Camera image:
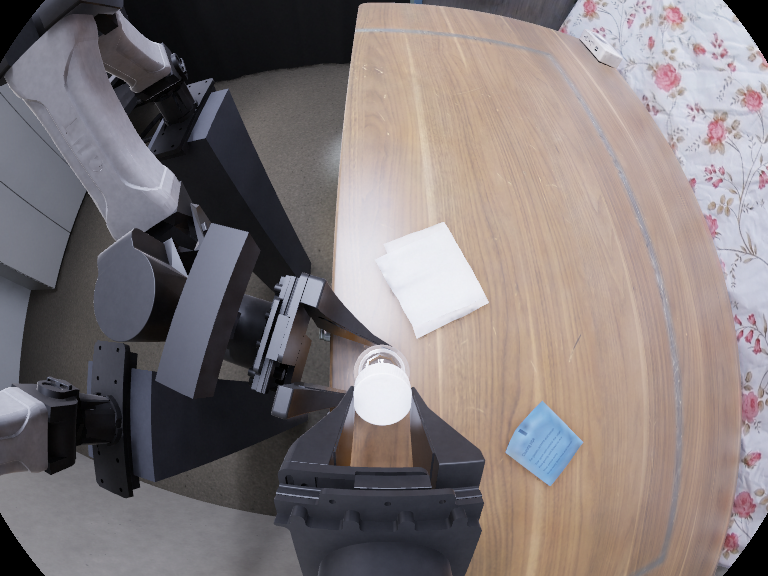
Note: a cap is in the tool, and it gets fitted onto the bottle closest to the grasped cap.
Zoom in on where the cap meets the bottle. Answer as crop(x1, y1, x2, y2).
crop(320, 320, 450, 450)
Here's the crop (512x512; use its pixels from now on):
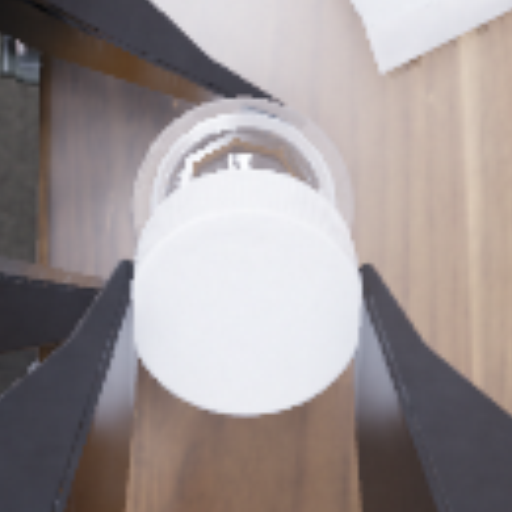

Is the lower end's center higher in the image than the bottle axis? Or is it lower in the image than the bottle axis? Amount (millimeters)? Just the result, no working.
13 mm lower

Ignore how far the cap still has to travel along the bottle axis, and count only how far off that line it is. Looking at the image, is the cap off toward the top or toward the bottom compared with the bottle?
It's off toward the bottom of the image.

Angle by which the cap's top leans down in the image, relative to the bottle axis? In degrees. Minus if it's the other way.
+24

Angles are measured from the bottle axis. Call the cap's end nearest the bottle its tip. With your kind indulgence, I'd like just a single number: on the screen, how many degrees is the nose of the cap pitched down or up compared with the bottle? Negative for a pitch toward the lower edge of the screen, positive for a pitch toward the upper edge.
+24°

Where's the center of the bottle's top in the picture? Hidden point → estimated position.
[244, 200]

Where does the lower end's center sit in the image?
[245, 269]

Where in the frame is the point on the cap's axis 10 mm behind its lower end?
[246, 295]

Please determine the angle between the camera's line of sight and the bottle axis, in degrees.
3

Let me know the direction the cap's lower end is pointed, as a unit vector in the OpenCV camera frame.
[-0.01, -0.11, 0.99]

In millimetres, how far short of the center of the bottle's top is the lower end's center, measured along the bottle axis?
Can't tell exactly from nearly end-on: probably 11 to 34 mm. A look from the side would help.

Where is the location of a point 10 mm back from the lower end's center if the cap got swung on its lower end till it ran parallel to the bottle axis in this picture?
[246, 270]

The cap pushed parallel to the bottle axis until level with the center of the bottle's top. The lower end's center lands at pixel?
[244, 268]
